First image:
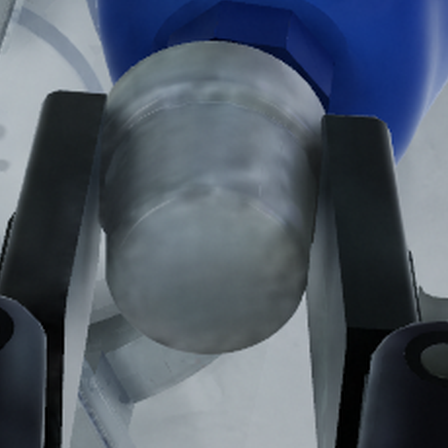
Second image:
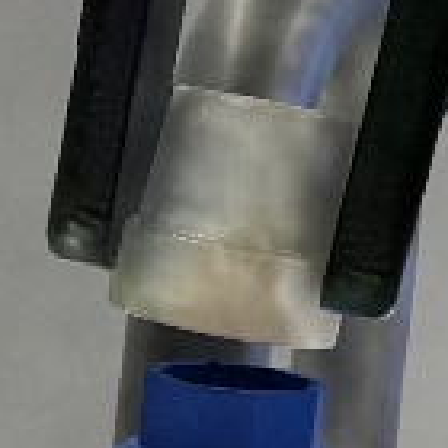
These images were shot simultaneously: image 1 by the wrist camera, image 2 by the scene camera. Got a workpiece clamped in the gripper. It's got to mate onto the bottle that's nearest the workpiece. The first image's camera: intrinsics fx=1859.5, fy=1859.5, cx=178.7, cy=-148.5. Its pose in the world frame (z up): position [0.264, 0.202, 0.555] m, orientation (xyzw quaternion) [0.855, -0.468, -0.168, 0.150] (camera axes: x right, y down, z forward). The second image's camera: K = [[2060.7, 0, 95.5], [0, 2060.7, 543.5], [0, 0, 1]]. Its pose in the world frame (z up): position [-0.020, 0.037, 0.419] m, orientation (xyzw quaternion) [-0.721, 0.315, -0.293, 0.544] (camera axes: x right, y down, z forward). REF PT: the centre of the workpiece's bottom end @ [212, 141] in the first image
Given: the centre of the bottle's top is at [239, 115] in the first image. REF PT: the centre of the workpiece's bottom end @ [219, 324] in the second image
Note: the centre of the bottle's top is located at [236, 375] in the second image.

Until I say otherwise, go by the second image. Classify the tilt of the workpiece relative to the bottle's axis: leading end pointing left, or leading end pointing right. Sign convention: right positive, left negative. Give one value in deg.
-6
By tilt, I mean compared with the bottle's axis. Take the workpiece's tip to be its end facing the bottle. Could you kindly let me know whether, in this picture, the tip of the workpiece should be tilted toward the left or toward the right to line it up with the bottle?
The tip should be tilted toward the right.
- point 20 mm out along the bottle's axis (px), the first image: [216, 225]
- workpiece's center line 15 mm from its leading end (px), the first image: [209, 225]
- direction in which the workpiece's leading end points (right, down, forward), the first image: [0.03, -0.41, 0.91]
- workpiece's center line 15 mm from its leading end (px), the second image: [248, 183]
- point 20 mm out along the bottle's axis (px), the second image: [254, 186]
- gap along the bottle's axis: 5.3 mm
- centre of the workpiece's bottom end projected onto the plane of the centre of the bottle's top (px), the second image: [214, 373]
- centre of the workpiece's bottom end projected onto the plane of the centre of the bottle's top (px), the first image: [218, 114]
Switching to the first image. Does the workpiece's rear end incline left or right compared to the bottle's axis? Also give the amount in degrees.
6° right
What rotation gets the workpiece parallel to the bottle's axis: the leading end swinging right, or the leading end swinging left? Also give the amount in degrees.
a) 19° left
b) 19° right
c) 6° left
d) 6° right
d
